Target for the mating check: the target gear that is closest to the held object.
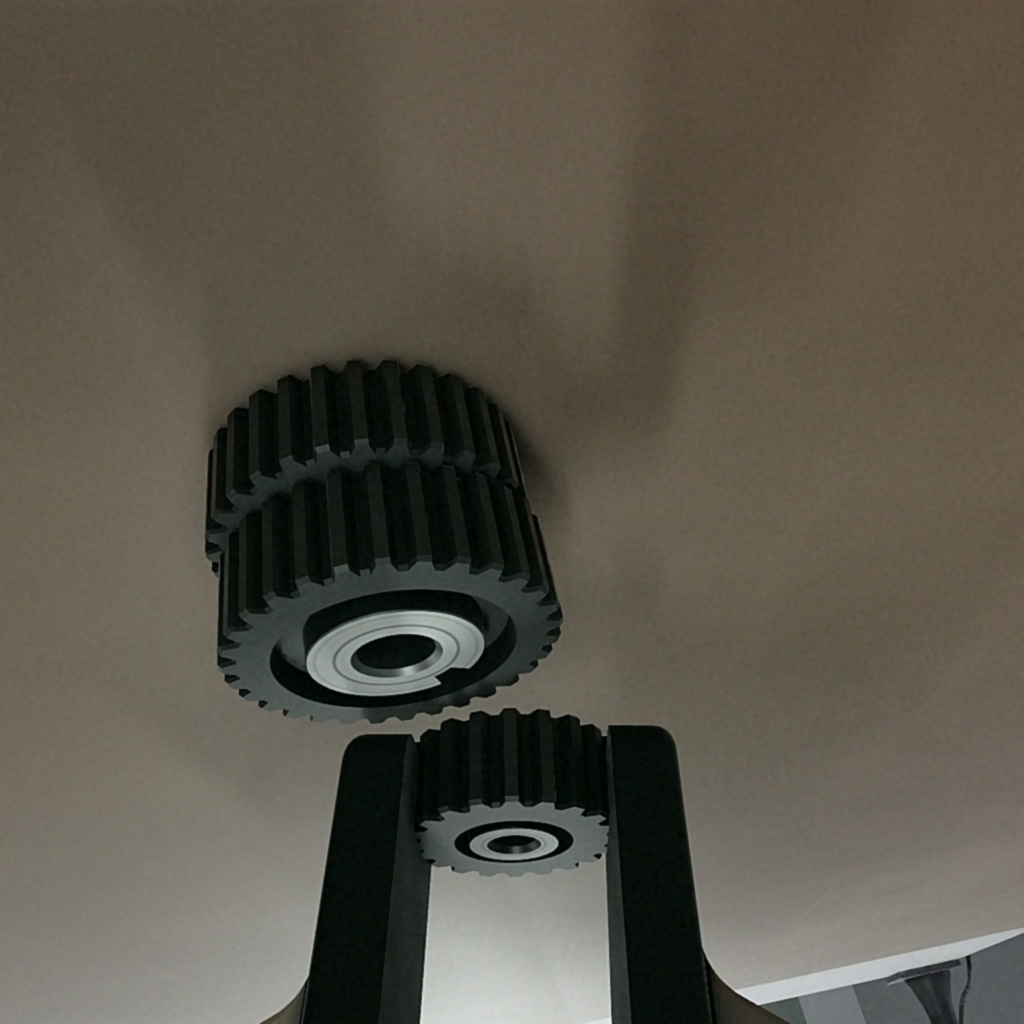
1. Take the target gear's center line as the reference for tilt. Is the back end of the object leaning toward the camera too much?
Yes
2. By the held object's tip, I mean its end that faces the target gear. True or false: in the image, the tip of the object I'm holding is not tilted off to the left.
True
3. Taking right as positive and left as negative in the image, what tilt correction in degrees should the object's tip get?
-8.7°
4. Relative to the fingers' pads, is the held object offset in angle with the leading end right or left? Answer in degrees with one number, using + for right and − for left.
-2.5
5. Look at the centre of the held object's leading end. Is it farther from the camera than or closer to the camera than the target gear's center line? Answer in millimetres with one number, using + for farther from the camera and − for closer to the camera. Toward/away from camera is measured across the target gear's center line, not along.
17.4
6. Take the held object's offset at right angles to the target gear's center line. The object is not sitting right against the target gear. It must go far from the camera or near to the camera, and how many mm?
Near to the camera, by 17.4 mm.
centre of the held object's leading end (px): (511, 754)
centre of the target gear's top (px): (396, 656)
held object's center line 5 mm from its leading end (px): (512, 799)
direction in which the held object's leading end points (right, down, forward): [-0.03, -0.76, 0.65]
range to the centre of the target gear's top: 8.3 cm
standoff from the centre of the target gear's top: 5.3 mm
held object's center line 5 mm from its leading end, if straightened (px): (520, 800)
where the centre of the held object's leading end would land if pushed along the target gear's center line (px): (503, 710)
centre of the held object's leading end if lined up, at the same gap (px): (402, 707)
